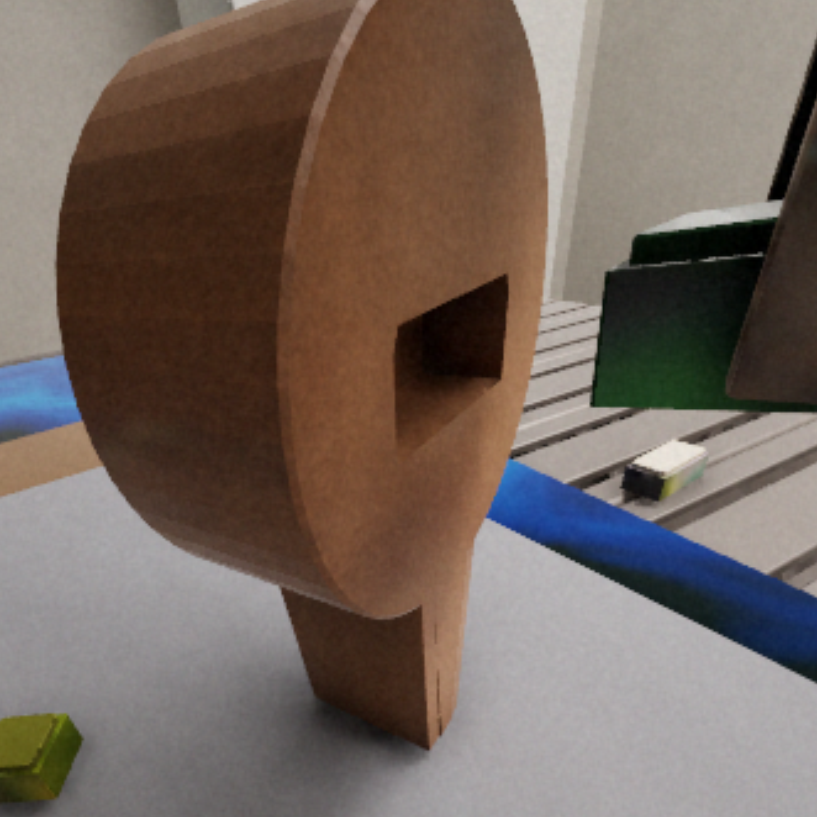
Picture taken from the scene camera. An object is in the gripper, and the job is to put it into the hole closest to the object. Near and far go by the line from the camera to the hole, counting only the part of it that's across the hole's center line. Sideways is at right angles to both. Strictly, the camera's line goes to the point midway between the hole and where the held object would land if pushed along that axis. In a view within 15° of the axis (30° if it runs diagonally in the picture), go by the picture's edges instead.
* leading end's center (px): (638, 296)
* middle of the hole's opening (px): (459, 359)
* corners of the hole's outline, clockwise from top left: (392, 328), (510, 271), (501, 379), (397, 466)
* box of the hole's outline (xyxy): [392, 271, 510, 466]
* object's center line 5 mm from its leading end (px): (700, 292)
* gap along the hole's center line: 21.3 mm
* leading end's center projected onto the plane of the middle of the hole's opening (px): (433, 296)
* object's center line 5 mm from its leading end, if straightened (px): (699, 296)
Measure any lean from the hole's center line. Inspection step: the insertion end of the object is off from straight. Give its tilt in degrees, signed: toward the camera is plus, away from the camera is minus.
-2°
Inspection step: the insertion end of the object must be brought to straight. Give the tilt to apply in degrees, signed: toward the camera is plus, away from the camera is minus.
2°
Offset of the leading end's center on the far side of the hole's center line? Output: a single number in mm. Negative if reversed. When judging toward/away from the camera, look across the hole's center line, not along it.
-10.0
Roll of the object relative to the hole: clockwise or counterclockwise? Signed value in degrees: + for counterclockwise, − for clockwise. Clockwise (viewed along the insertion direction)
-2
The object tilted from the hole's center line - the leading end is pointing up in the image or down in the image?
down
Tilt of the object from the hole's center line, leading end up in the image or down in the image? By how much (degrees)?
down, 4°
